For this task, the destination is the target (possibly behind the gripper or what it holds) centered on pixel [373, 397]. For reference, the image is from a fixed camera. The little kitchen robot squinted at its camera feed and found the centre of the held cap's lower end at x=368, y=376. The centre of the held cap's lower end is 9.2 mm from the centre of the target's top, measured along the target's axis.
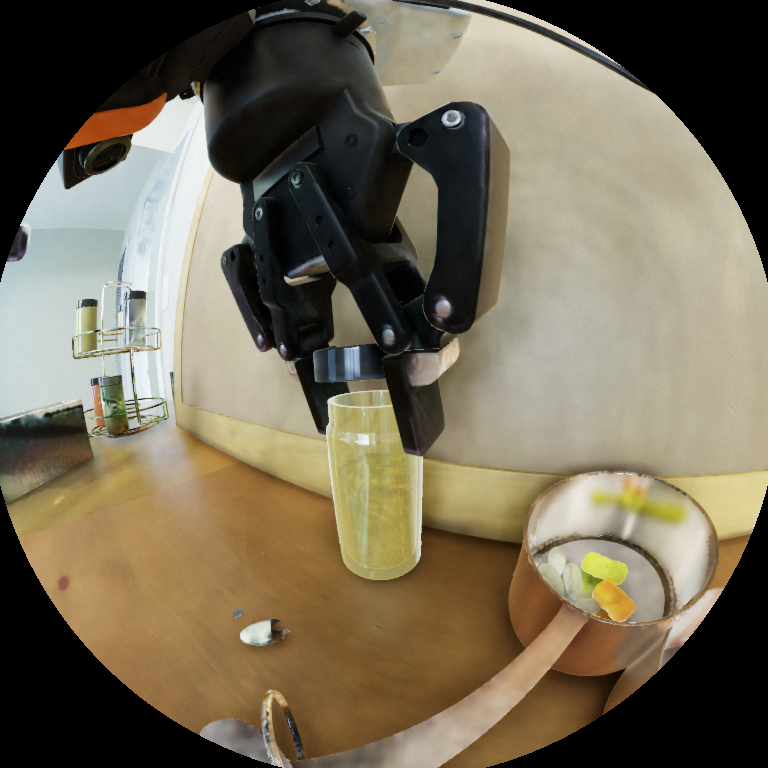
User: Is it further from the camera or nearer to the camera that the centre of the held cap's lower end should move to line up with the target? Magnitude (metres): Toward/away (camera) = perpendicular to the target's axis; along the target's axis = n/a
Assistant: Can't tell exactly from this view: somewhere between 0.0040 m nearer and 0.0060 m further. I'd look again from closer, or from another side.

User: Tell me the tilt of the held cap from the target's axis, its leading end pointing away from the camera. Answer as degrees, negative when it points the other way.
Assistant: -3.2

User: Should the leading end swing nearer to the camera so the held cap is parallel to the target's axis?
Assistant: no

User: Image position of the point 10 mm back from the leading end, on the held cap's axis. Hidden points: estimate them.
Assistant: x=367, y=352

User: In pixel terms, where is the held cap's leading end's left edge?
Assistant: x=316, y=380

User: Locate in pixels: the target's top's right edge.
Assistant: x=418, y=395

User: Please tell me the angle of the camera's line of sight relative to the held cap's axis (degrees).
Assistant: 87.1

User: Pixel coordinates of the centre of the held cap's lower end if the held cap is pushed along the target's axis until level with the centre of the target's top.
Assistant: x=369, y=398

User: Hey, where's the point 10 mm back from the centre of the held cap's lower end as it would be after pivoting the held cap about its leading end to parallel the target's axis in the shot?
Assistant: x=367, y=352
